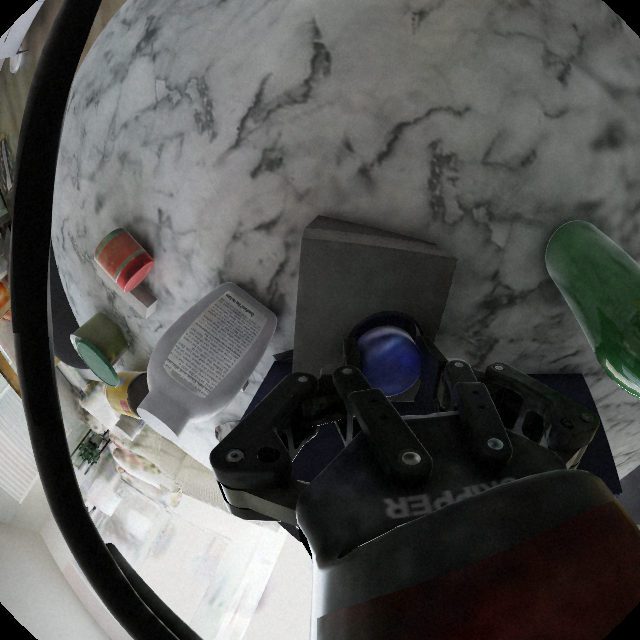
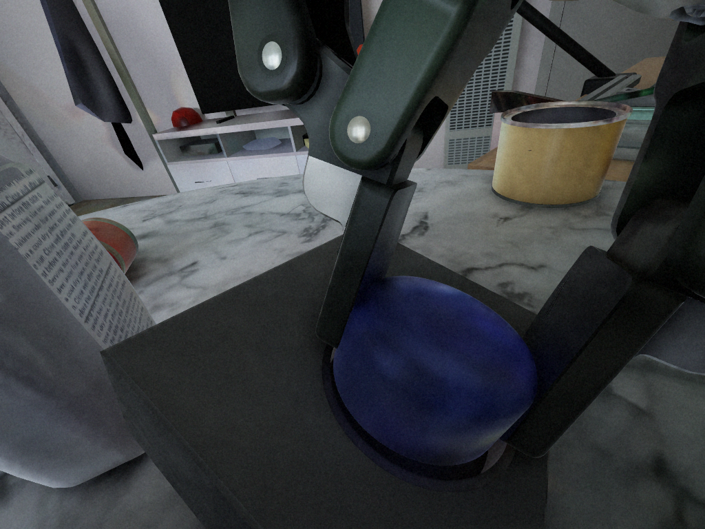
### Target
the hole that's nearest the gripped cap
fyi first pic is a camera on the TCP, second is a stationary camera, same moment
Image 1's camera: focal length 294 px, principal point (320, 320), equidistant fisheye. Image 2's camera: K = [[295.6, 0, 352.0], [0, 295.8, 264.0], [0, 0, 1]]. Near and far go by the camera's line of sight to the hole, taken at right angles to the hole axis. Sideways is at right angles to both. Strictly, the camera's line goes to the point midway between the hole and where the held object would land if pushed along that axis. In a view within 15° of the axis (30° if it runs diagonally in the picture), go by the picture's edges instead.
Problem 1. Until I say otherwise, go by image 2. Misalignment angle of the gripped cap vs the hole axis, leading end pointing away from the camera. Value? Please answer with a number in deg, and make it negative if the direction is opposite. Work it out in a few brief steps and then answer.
Leading end at (414, 376)
10 mm back along its center line: (431, 345)
If it were straight, that would be at (431, 348)
The difference has a component of 2.7 px further from the camera
At about 3.11 px/mm, that's 2.7 / 3.11 = 0.9 mm
Its back end leans asin(0.9 / 10) = 5° that way, so its leading end points nearer to the camera
=> -5
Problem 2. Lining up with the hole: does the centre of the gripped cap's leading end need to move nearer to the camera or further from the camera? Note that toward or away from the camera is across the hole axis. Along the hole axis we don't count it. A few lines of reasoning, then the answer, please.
Image 2: leading end at (414, 376), hole at (419, 375)
Image 1: leading end at (383, 355), hole at (385, 347)
Let g be the gap along the axis, d the offset away from image 2's camera, and s the offset to the right in image 2
s ≈ -0.8 mm
In image 2 it looks -0.7 mm out along the axis: 0.69 g + 0.73 d + 0.01 s = -0.7
In image 1 it looks 4.2 mm out along the axis: 0.57 g - 0.73 d + 0.39 s = 4.2
Solving: g = 3.0 mm, d = -3.8 mm
=> Further
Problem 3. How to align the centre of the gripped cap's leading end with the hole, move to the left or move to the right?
Right
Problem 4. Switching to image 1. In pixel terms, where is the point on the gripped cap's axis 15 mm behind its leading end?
(388, 368)
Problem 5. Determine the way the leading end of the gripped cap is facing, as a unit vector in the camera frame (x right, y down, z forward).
[0.02, -0.37, 0.93]
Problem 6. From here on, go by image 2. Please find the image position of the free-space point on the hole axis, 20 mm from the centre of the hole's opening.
(453, 317)
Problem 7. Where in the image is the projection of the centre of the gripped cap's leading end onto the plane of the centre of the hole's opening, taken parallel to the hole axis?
(410, 384)
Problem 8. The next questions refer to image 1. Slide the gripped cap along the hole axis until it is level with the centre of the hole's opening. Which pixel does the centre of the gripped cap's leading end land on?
(382, 352)
